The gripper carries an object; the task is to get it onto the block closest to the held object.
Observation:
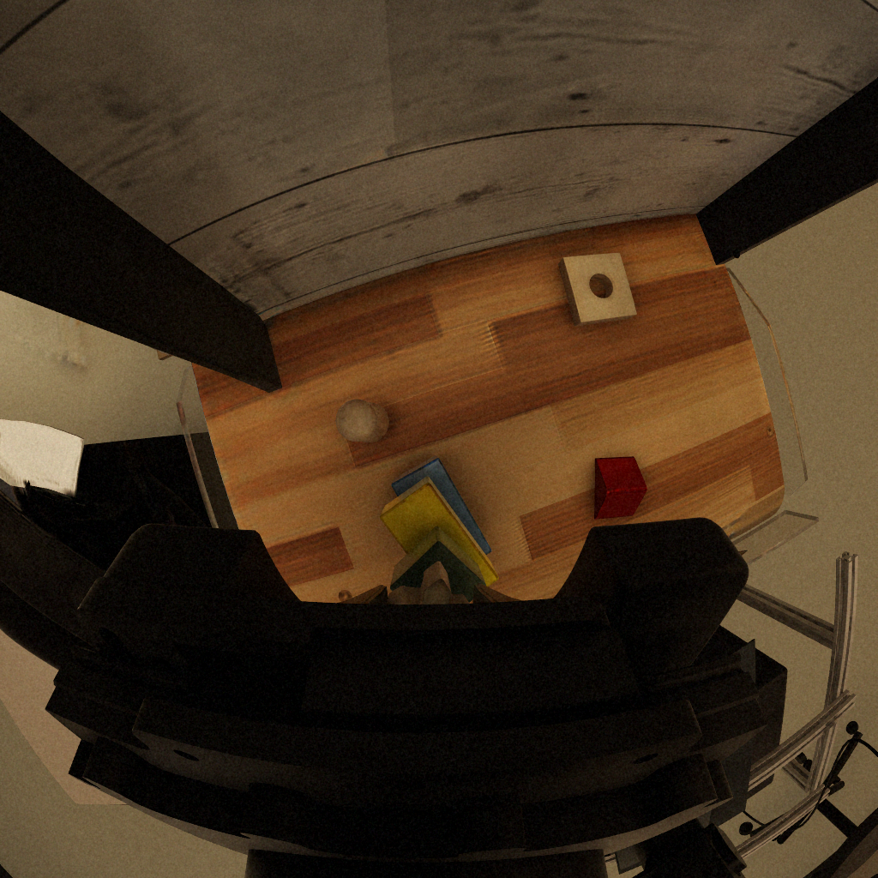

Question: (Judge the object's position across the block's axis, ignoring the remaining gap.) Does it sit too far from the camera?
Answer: Yes.

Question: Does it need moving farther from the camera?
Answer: No.

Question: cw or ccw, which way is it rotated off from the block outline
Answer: cw

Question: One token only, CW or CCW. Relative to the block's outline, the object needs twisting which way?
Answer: CCW

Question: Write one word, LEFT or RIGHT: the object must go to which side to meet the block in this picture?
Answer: RIGHT

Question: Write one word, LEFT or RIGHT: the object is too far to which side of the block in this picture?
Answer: LEFT

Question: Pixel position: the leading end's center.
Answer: (430, 600)

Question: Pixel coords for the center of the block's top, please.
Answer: (438, 588)

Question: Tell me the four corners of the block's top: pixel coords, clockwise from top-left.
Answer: (388, 588), (438, 540), (488, 586), (438, 632)

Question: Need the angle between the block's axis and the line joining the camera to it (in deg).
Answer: 21°

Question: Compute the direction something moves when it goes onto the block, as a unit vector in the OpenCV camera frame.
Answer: [-0.04, -0.02, 1.00]

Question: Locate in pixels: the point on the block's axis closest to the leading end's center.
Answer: (439, 594)

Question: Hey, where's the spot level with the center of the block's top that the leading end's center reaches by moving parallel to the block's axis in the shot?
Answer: (429, 594)
